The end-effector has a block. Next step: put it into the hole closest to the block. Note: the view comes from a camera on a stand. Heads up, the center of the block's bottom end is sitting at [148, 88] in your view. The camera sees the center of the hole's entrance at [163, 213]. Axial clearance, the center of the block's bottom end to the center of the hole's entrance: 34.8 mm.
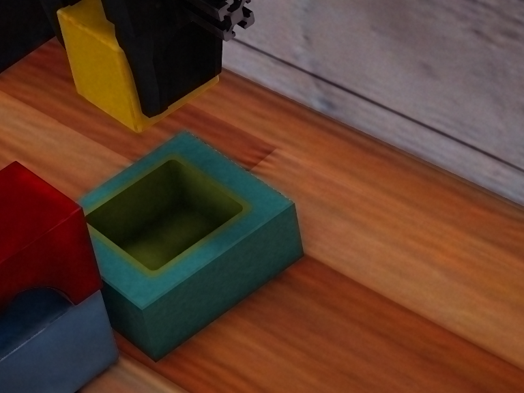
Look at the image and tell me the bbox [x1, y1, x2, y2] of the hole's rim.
[81, 157, 245, 272]
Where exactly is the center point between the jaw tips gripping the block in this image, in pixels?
[141, 67]
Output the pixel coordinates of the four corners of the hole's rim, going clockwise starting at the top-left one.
[81, 218], [172, 157], [245, 208], [153, 272]
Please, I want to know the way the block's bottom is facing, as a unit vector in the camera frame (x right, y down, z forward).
[0.14, 0.74, 0.66]
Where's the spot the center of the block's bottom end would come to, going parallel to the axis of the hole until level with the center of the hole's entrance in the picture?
[170, 181]
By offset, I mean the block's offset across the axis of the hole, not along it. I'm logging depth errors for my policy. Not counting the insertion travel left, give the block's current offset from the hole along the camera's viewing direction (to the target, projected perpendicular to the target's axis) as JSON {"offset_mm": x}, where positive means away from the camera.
{"offset_mm": 13.0}
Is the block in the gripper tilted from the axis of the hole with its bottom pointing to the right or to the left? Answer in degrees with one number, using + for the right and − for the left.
-0.3
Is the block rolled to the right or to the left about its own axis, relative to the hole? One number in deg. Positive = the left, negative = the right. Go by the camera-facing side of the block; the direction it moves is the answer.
-0.5
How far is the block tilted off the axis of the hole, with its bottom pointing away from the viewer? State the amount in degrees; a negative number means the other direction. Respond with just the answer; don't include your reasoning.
-0.6
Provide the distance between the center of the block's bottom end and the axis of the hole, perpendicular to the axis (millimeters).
13.6 mm
